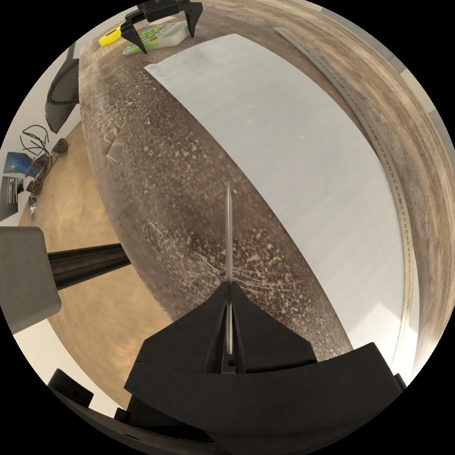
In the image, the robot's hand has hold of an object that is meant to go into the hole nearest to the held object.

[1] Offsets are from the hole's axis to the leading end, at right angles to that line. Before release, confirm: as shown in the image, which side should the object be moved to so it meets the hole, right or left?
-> Right

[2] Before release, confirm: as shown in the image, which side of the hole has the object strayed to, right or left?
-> Left

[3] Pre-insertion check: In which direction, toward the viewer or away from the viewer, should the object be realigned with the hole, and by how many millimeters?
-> Toward the viewer, 6.7 mm

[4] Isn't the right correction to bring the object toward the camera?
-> Yes
